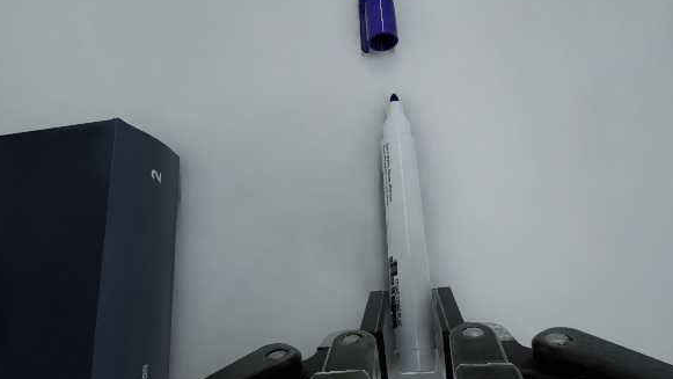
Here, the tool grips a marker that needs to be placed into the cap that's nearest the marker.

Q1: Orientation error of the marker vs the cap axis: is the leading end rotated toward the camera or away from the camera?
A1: away

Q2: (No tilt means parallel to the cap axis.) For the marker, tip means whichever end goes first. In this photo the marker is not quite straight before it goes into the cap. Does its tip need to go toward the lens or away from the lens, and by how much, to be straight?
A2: Toward the lens, 12°

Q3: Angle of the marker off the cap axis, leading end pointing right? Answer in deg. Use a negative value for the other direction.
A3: +1

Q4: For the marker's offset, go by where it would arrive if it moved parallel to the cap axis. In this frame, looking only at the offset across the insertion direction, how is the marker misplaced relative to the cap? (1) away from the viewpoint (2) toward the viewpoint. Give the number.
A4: 1

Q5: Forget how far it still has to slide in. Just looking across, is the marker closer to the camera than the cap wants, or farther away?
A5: farther away

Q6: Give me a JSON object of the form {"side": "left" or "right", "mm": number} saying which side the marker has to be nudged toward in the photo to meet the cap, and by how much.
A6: {"side": "left", "mm": 3}

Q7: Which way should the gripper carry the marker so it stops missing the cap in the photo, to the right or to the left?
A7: It should carry it to the left.
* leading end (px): (393, 94)
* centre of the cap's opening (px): (383, 42)
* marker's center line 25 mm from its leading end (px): (397, 135)
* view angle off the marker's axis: 49 deg
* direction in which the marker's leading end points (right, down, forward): [-0.03, -0.87, 0.49]
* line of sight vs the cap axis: 53 deg
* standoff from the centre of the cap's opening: 28 mm
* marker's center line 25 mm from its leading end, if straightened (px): (398, 141)
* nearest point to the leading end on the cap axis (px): (387, 91)
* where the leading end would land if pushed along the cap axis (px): (388, 45)
